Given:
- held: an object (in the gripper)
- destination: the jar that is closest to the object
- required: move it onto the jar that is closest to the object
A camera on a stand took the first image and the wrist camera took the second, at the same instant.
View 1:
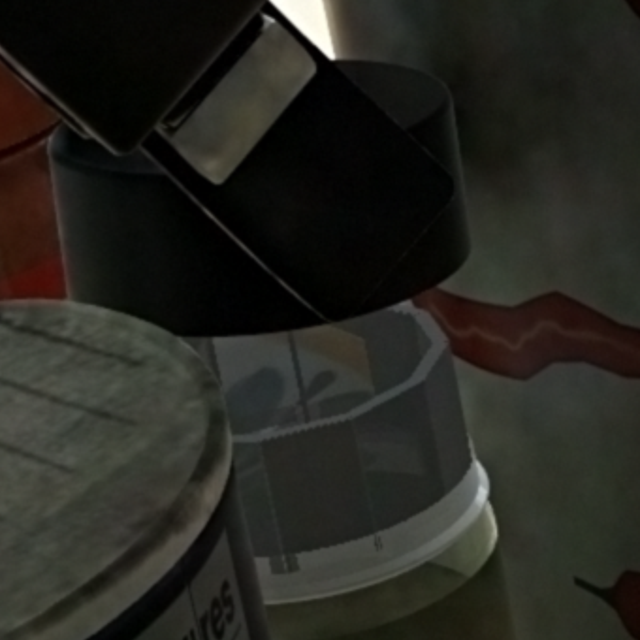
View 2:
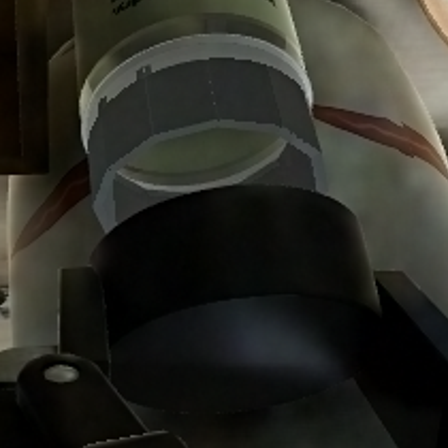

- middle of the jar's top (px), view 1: [272, 364]
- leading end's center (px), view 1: [268, 266]
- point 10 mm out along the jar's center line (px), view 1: [256, 290]
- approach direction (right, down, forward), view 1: [0.21, 0.94, 0.27]
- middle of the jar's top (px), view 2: [210, 200]
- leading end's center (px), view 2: [222, 261]
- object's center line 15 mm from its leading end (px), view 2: [234, 336]
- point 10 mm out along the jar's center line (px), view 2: [218, 243]
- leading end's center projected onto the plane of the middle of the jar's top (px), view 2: [212, 208]
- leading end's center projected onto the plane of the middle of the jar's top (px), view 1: [287, 356]
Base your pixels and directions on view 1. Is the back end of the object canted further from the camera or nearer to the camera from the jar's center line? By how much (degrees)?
2° further
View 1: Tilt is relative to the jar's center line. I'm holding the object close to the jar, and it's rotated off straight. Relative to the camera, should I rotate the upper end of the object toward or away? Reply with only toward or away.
toward
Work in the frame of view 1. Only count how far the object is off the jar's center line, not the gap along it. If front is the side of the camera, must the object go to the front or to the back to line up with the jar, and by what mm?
To the front, 1 mm.
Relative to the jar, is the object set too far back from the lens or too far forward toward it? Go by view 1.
Too far back from the lens, 1 mm.
